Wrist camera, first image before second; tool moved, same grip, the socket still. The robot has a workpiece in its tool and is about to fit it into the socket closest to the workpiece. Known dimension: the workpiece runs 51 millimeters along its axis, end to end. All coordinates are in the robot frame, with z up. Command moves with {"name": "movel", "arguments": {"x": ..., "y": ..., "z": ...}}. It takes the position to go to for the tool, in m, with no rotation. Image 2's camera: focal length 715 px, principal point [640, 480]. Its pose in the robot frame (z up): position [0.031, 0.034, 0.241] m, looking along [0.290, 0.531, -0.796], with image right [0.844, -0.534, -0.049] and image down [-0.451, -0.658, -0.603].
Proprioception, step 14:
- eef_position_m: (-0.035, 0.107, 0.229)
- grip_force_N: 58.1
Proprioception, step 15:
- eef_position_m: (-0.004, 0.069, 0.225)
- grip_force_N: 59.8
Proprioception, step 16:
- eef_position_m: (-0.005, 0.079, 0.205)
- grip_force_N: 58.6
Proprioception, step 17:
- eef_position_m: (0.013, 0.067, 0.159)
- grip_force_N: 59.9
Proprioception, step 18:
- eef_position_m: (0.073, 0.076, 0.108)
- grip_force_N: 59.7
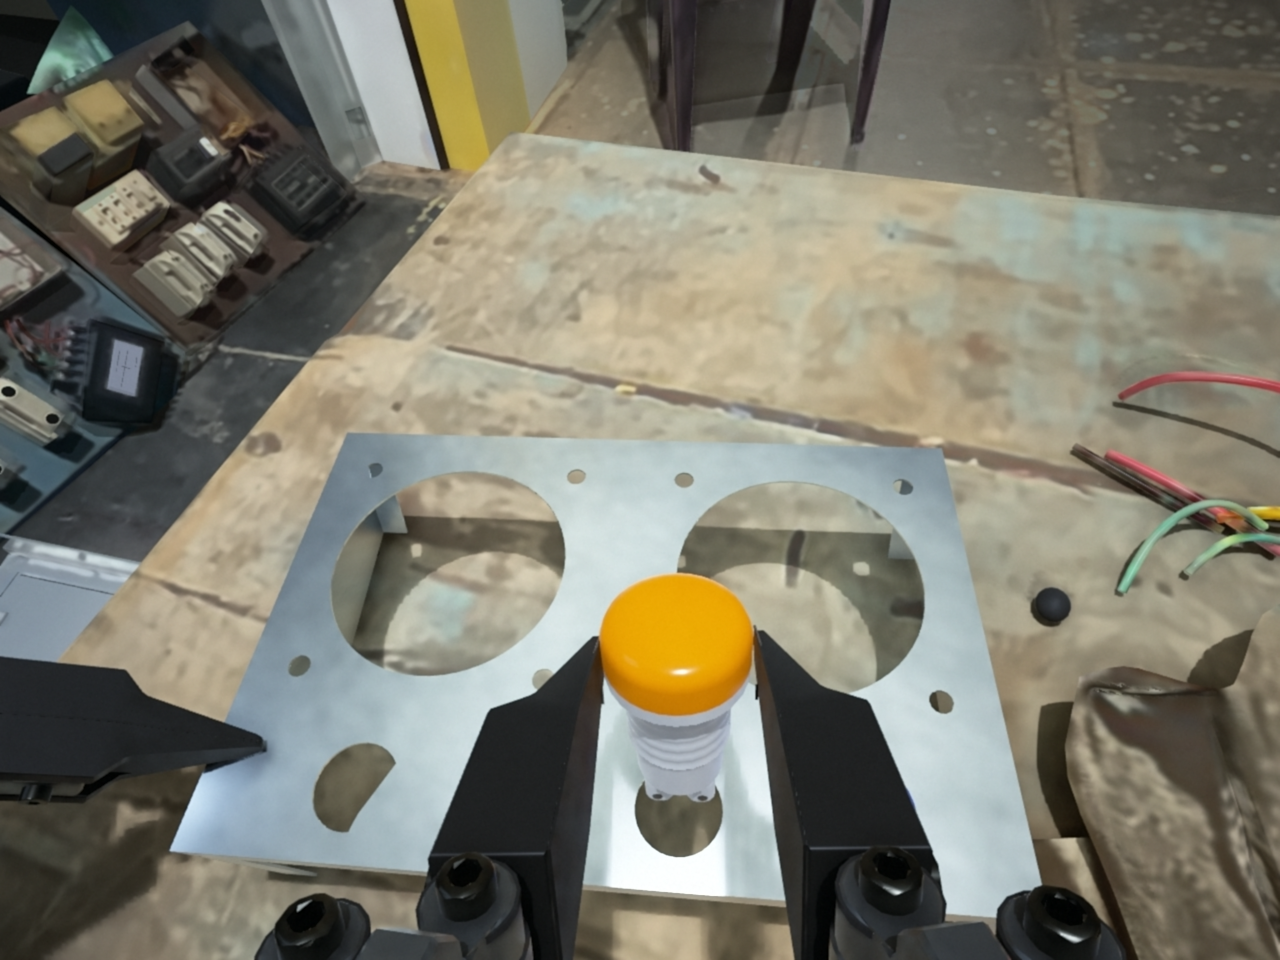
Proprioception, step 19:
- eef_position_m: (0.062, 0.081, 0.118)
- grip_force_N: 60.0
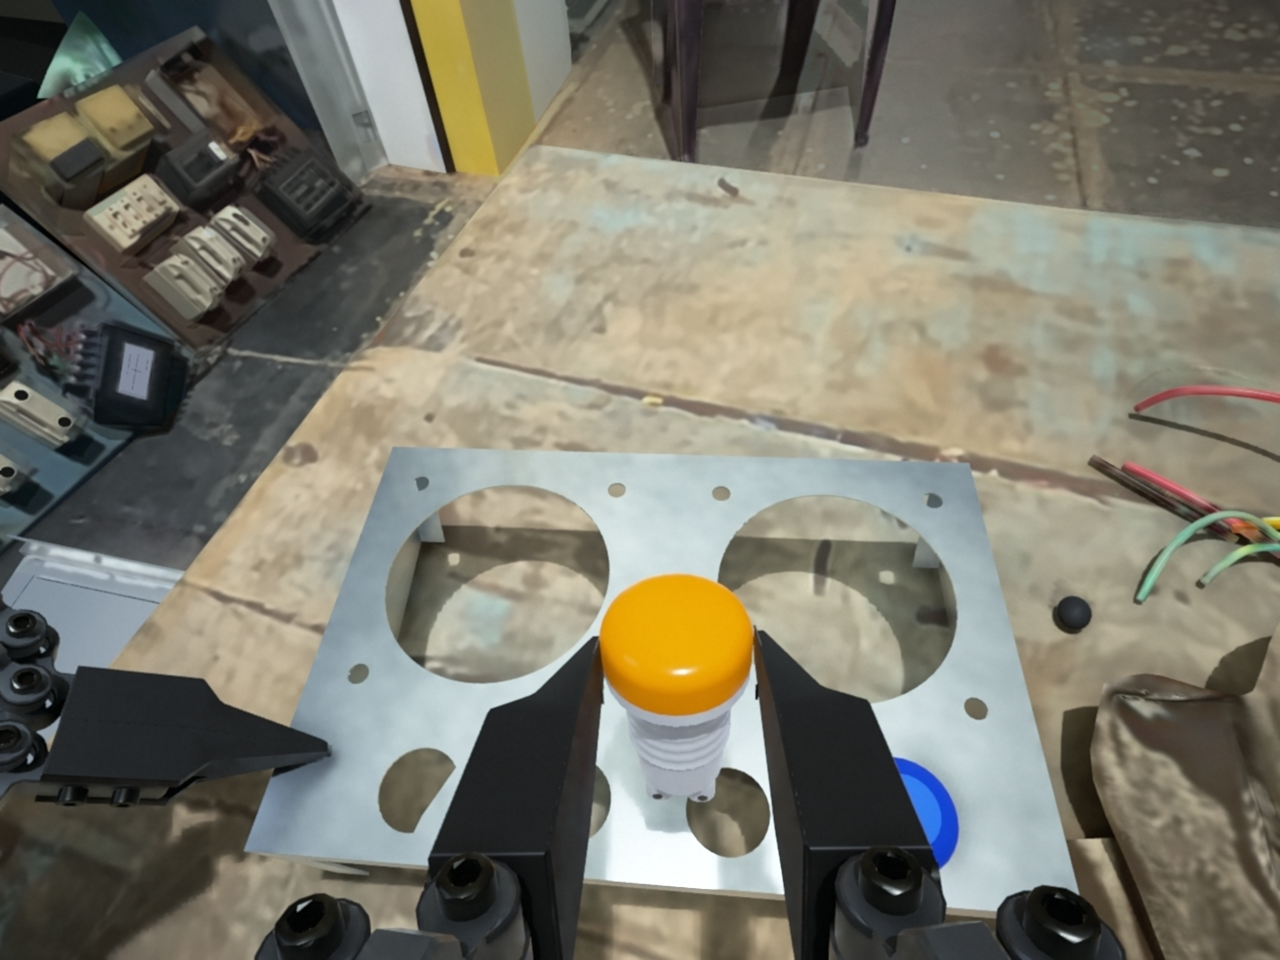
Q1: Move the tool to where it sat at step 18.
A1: {"name": "movel", "arguments": {"x": 0.073, "y": 0.076, "z": 0.108}}
